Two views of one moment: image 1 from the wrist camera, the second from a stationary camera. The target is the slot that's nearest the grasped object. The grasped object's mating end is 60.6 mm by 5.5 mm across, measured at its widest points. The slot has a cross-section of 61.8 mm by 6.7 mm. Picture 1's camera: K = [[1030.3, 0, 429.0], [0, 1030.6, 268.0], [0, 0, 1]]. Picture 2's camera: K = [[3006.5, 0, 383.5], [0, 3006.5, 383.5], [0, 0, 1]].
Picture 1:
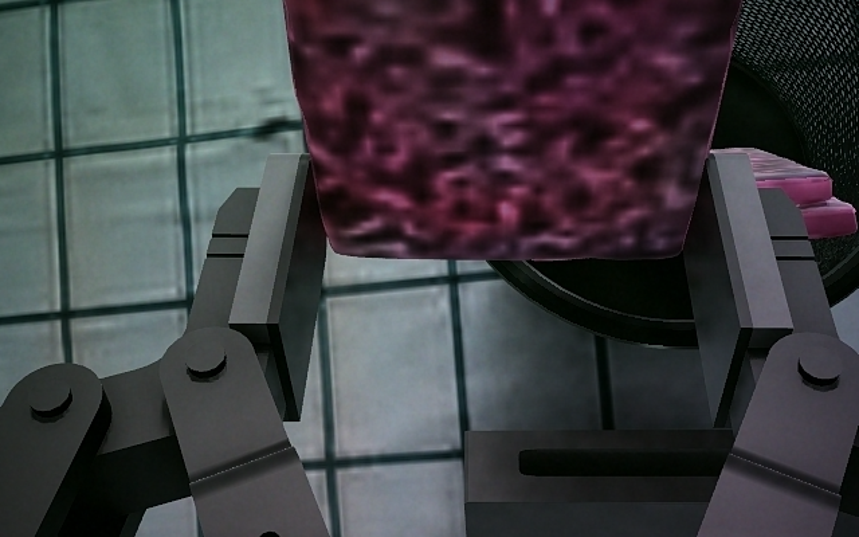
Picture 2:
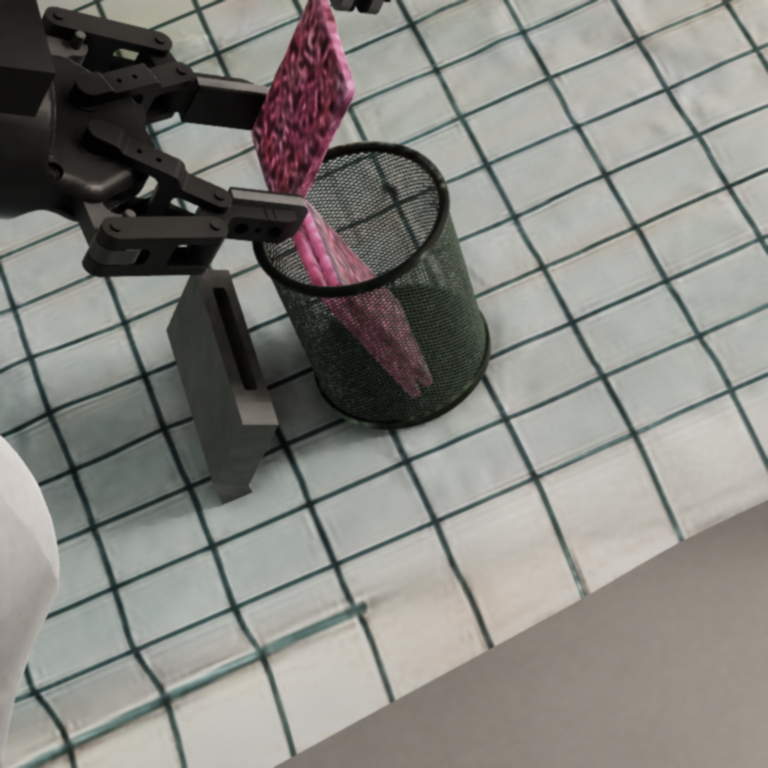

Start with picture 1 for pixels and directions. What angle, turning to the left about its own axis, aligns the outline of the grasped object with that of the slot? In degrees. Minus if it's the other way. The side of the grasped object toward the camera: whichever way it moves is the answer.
-1
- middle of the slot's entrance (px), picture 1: (661, 462)
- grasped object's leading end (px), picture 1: (505, 252)
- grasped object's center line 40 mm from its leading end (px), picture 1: (508, 70)
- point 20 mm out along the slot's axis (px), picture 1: (673, 413)
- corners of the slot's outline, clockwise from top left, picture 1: (517, 448), (804, 448), (810, 476), (518, 476)
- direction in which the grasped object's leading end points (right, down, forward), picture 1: [0.05, 0.63, 0.78]
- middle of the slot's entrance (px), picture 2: (234, 338)
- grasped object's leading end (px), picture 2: (269, 183)
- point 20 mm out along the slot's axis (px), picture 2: (248, 308)
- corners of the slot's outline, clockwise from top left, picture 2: (211, 287), (225, 287), (258, 390), (244, 390)
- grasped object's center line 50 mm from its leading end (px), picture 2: (304, 104)
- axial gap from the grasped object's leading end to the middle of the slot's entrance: 66.4 mm
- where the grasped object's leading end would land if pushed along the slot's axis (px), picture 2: (224, 283)
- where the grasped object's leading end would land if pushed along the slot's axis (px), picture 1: (505, 447)
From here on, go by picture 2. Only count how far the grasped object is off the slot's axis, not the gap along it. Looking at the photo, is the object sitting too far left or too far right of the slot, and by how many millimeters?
Too far left, 14.6 mm
